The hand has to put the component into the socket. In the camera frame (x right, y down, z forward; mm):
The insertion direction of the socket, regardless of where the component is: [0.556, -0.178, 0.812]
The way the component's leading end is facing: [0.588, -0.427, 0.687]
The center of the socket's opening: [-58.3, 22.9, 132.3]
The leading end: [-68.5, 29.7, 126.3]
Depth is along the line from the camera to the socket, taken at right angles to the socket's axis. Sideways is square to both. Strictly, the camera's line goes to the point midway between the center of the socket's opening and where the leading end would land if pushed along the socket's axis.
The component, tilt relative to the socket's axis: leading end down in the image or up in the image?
Up

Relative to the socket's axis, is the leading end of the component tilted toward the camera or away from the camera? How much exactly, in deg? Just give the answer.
Toward, 10.0°

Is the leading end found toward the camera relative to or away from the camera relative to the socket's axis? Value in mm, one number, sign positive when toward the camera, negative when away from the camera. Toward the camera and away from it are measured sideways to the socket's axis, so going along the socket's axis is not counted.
-6.3

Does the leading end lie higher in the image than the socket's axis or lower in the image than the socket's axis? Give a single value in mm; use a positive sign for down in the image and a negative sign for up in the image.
3.2
